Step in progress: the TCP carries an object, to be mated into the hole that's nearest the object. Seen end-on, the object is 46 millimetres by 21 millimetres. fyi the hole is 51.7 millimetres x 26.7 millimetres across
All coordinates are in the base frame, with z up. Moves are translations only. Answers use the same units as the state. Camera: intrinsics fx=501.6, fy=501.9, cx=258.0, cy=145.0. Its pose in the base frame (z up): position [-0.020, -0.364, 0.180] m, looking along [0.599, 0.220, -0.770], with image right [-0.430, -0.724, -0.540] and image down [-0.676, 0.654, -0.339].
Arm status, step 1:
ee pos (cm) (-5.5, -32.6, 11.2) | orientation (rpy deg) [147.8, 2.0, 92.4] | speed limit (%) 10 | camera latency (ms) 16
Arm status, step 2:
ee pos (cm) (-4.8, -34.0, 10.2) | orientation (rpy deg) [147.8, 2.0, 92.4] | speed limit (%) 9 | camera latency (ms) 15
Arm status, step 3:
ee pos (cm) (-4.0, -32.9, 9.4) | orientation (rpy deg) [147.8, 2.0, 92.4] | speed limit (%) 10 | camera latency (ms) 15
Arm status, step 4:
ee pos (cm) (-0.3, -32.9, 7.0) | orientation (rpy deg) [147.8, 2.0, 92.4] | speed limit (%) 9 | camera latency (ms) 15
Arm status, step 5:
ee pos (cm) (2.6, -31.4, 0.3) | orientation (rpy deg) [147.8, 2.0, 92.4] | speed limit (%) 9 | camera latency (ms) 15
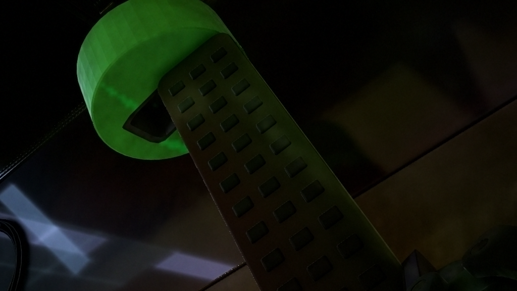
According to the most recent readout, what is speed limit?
9%
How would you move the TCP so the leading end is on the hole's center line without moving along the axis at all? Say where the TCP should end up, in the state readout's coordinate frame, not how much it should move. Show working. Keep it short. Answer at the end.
Now at (2.6, -31.4, 0.3)
Move by (0.0, 2.3, -0.9)
x: 2.6 + 0.0 = 2.6
y: -31.4 + 2.3 = -29.1
z: 0.3 - 0.9 = -0.6
Final answer: (2.6, -29.1, -0.6)
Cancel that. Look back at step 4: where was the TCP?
(-0.3, -32.9, 7.0)
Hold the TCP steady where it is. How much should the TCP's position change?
(0.0, 0.0, 0.0)
